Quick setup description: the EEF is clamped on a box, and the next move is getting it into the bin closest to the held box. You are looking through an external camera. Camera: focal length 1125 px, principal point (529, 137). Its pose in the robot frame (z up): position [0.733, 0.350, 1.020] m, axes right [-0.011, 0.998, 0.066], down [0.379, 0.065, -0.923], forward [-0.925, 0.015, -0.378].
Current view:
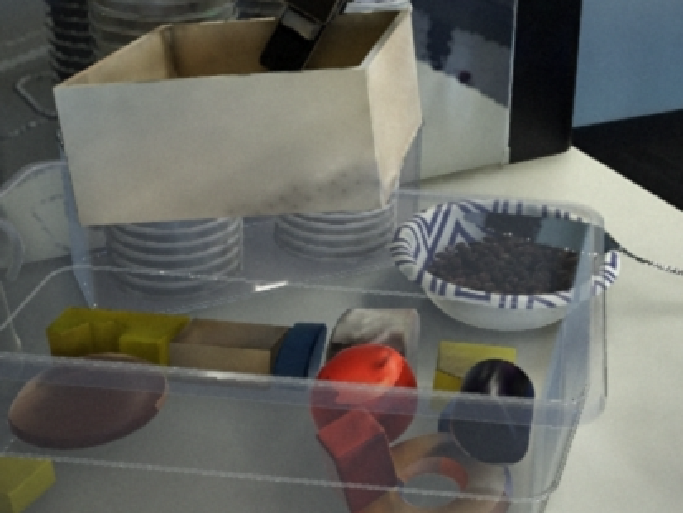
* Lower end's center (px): (269, 167)
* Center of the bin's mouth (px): (270, 262)
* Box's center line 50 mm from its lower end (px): (254, 66)
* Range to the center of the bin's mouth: 57.6 cm
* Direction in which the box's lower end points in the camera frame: [0.07, 0.95, 0.29]
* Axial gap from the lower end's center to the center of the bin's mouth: 50.3 mm
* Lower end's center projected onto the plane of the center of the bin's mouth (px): (271, 259)
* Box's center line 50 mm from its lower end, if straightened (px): (267, 69)
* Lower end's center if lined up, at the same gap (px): (268, 169)
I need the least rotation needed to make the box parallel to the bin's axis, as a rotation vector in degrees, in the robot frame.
[-8, 5, 0]
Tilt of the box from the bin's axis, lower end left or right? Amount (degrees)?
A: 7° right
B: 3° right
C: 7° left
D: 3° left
A
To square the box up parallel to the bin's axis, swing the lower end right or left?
Left
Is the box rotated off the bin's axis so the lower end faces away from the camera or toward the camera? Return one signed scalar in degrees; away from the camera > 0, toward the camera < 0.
-7
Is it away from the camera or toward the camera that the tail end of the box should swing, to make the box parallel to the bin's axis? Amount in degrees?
Toward, 7°
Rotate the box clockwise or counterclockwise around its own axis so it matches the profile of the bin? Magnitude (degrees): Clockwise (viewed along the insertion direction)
Clockwise, 1°
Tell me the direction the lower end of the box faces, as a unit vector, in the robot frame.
[0.09, 0.14, -0.99]
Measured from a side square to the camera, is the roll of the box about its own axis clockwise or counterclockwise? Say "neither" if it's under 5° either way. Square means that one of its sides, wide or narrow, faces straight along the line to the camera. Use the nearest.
Clockwise
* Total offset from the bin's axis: 2.8 mm
